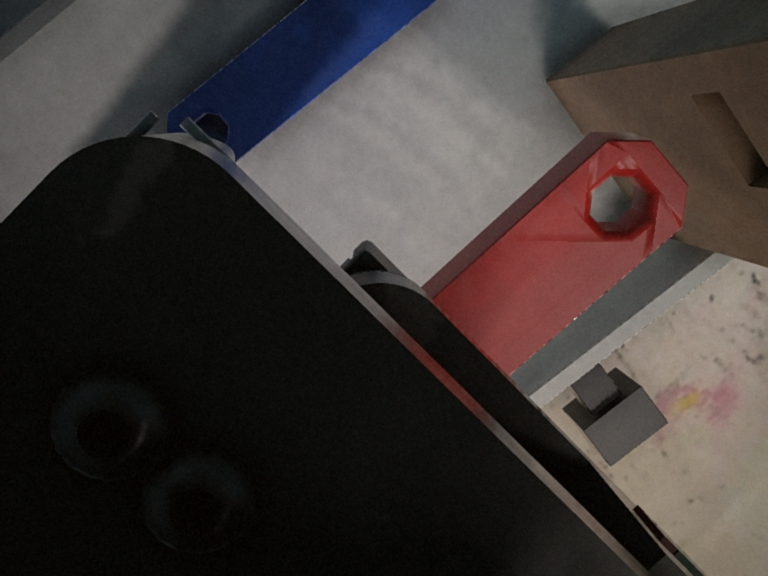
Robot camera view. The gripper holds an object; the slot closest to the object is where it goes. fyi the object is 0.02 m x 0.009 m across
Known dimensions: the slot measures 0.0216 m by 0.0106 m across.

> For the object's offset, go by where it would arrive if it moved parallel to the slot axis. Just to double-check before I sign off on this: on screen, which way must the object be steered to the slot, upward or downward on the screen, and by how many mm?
Downward, 6 mm
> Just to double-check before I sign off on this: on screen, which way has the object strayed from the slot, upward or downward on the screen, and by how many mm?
Upward, 6 mm
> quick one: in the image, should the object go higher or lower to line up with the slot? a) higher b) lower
b
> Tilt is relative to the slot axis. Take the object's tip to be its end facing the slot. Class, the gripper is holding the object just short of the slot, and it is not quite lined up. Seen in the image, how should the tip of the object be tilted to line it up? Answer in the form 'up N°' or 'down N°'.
down 3°
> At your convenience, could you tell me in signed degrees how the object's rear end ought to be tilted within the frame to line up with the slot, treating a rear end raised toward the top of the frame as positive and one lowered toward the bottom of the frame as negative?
+3°
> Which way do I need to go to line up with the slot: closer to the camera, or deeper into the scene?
Deeper into the scene.
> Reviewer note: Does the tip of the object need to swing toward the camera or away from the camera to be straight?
The tip needs to swing 9° away from the camera.
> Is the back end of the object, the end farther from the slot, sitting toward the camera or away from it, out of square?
Away from it
